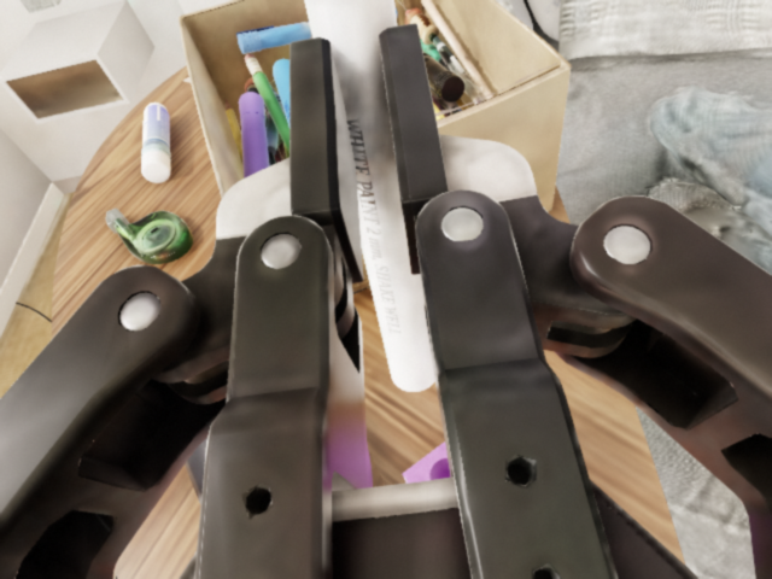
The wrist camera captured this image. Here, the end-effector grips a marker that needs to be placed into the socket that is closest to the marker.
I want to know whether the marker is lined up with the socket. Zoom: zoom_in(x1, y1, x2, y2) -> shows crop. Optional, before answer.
zoom_in(340, 210, 640, 510)
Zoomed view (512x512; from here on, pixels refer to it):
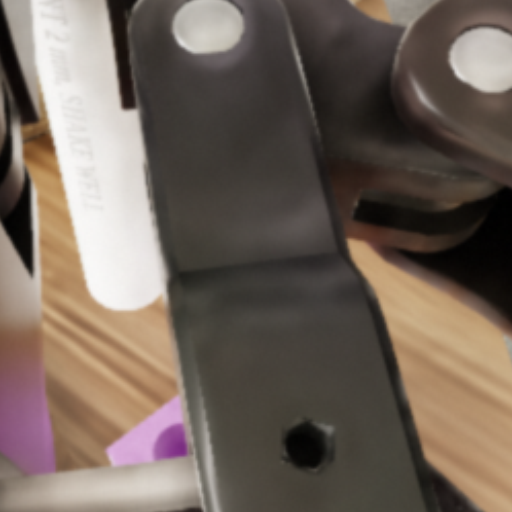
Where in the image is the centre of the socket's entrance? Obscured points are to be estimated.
[183, 454]
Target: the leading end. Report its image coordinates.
[127, 281]
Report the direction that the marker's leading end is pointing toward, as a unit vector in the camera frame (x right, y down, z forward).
[0.15, 0.75, 0.64]
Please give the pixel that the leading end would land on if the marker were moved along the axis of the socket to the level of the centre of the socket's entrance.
[168, 443]
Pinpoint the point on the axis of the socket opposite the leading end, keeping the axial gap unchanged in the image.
[148, 295]
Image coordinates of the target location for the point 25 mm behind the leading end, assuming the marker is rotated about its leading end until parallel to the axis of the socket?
[108, 202]
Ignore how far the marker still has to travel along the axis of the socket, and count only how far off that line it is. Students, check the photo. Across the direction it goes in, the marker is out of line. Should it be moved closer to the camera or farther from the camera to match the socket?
Closer
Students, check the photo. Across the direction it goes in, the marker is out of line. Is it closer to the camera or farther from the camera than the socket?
Farther
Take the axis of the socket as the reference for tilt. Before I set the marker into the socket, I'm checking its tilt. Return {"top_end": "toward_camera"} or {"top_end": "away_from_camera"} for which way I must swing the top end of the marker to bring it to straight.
{"top_end": "toward_camera"}
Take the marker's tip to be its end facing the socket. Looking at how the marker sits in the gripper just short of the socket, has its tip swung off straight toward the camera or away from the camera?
Its tip has swung 12.4° toward the camera.
